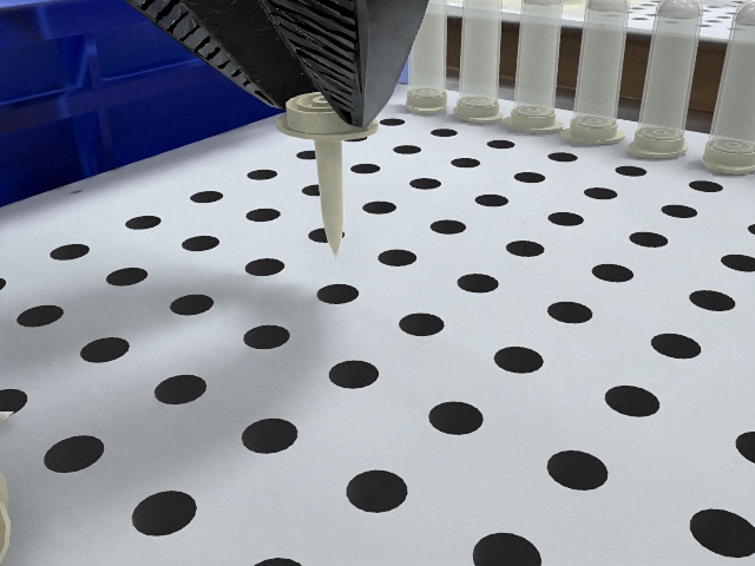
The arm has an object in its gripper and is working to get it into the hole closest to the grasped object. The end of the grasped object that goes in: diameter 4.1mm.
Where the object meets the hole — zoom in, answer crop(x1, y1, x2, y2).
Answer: crop(220, 150, 440, 370)
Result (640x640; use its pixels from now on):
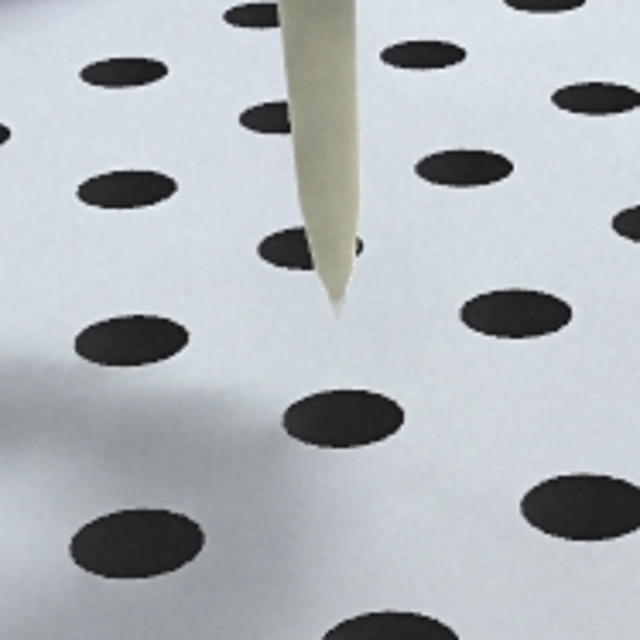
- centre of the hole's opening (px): (343, 418)
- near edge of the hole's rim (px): (344, 448)
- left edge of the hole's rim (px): (281, 420)
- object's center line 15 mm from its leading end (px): (326, 151)
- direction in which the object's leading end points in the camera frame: [0.04, 0.88, 0.48]
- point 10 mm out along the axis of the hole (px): (338, 309)

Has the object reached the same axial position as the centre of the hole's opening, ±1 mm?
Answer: no
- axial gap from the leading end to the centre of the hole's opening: 9.0 mm
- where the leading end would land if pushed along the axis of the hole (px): (342, 419)
